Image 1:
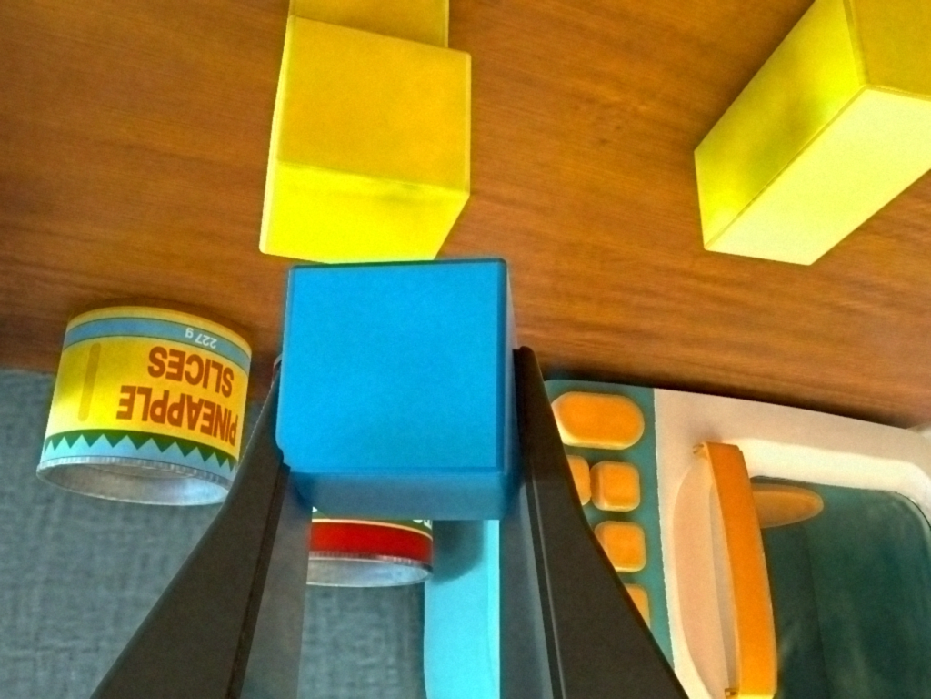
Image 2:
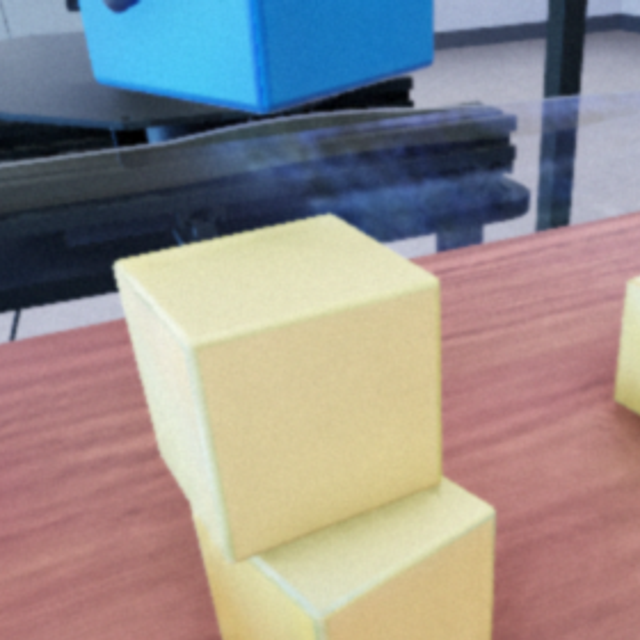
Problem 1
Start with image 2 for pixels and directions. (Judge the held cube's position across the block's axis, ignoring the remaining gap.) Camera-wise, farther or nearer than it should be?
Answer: Farther

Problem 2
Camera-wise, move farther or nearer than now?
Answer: Nearer

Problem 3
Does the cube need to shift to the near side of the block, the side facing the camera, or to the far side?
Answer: near

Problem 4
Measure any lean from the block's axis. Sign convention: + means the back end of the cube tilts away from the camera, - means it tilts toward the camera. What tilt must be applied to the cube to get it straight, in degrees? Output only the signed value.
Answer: +2

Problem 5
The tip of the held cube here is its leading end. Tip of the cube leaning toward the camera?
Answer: No

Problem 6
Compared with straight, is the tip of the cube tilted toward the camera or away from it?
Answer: The tip is tilted 2° away from the camera.

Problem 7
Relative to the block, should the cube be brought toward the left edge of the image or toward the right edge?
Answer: It should be brought toward the left edge.
